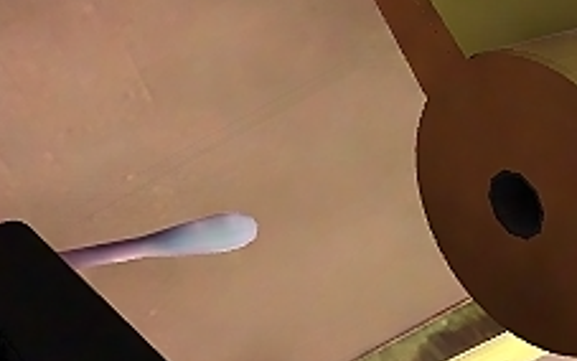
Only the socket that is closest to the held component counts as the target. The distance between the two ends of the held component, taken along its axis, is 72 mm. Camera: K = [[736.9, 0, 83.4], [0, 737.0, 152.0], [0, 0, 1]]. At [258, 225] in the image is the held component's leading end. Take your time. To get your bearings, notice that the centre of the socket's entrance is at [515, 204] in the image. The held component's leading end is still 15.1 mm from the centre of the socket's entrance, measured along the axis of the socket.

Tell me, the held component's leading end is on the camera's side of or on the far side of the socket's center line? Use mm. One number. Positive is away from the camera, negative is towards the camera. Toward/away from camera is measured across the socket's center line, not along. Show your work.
Leading end at [258, 225], socket at [515, 204]
Gap along the axis ≈ 15.1 mm
Pushed straight in, it lands at [378, 192]
Its miss has a component of 121.3 px away from the camera
Scale that way ≈ 5.95 px/mm
Offset = 121.3 / 5.95 = 20.4 mm
Answer: 20.4
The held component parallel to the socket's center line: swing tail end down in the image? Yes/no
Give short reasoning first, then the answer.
Leading end at [258, 225]
20 mm back along its center line: [81, 257]
If it were straight, that would be at [86, 273]
The difference has a component of 17.7 px up in the image
At about 9.26 px/mm, that's 17.7 / 9.26 = 1.9 mm
Its tail end leans asin(1.9 / 20) = 5° that way, so its leading end points down in the image
Answer: yes
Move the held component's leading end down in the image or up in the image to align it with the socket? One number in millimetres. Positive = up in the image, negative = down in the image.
-4.8
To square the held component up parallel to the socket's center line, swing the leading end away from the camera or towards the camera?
away
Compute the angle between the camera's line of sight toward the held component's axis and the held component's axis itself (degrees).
78°
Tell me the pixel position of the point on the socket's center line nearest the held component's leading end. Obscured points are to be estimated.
[359, 249]
